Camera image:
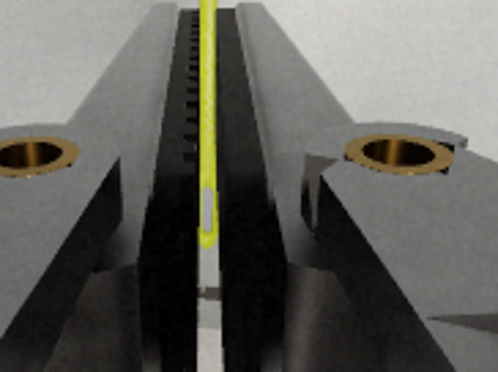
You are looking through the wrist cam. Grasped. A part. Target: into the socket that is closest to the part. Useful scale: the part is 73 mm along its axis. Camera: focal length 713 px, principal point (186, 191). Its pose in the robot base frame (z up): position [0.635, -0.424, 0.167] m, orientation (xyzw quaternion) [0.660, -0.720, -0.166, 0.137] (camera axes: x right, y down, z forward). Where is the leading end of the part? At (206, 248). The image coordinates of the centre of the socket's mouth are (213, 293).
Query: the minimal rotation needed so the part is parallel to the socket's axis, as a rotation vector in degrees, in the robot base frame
[0, 0, -6]
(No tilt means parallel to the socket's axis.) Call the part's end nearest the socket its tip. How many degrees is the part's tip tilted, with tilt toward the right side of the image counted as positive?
5.9°
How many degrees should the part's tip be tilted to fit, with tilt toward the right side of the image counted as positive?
-5.9°
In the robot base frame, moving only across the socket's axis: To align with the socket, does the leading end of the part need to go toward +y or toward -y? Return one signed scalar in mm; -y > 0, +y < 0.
+1.8
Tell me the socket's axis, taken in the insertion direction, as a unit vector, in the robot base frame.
[-0.98, 0.19, 0.00]
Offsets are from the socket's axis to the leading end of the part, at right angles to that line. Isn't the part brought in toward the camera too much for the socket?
No
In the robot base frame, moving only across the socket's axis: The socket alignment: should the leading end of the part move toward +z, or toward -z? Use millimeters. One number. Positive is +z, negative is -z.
+3.9
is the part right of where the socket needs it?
no
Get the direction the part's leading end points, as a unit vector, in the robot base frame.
[-1.00, 0.08, 0.00]
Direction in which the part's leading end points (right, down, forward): [0.01, 0.91, 0.42]
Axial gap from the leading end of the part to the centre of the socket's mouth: 6.6 mm
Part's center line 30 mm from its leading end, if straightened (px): (227, 81)
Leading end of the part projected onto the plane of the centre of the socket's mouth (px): (202, 280)
